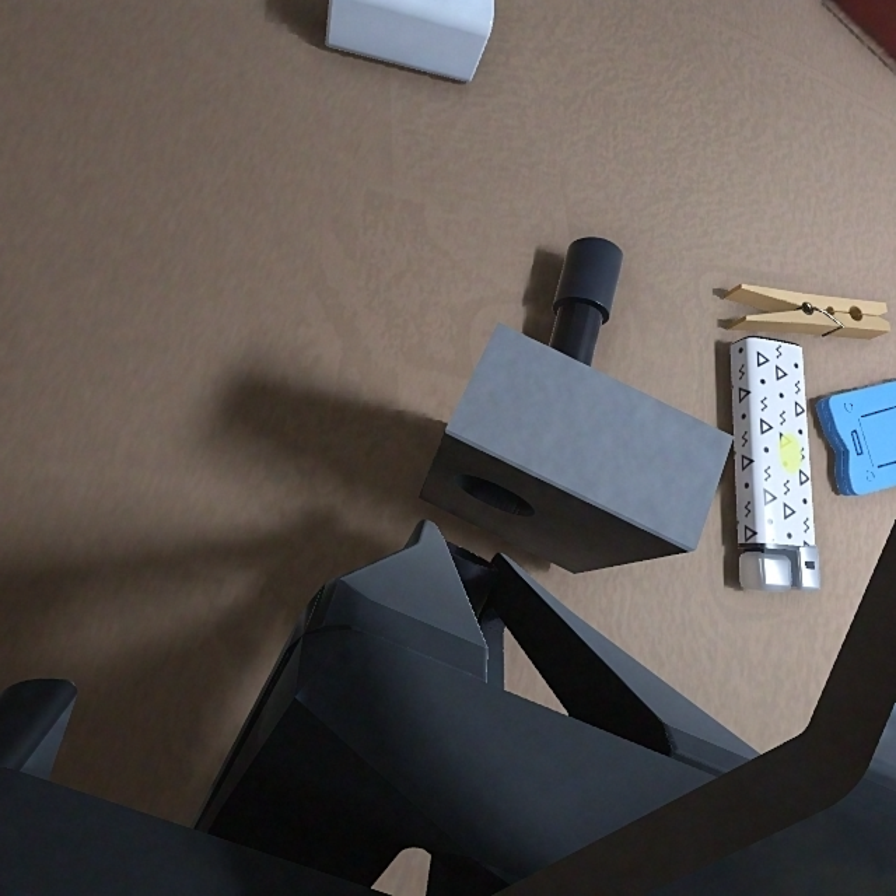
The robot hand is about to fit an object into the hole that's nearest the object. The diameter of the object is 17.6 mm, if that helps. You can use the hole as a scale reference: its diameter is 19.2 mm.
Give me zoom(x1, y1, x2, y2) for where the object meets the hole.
zoom(390, 430, 580, 620)
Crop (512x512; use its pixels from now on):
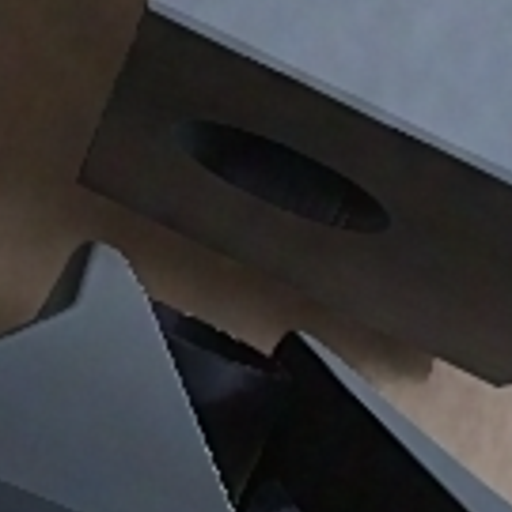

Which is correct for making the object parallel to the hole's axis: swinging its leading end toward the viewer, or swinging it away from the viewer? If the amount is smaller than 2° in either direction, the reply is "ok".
away

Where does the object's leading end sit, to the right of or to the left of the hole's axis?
left

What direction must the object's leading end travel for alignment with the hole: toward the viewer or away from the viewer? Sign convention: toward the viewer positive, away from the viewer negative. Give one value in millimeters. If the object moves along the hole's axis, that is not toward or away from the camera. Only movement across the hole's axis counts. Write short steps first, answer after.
Leading end at (199, 332), hole at (279, 177)
Gap along the axis ≈ 12.7 mm
Pushed straight in, it lands at (259, 200)
Its miss has a component of 28.3 px away from the viewer
Scale that way ≈ 2.87 px/mm
Offset = 28.3 / 2.87 = 9.9 mm
Final answer: 9.9

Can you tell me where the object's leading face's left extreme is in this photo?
(104, 288)

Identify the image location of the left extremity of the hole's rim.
(170, 128)

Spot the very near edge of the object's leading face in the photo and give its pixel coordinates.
(192, 345)

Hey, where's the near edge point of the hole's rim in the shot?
(292, 148)

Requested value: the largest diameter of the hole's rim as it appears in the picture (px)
240 px

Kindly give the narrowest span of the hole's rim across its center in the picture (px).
59 px

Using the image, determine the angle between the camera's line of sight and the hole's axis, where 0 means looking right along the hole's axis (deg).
76°

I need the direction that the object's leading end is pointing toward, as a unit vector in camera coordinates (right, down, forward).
[0.42, -0.91, 0.02]

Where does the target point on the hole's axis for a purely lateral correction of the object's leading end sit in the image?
(214, 319)
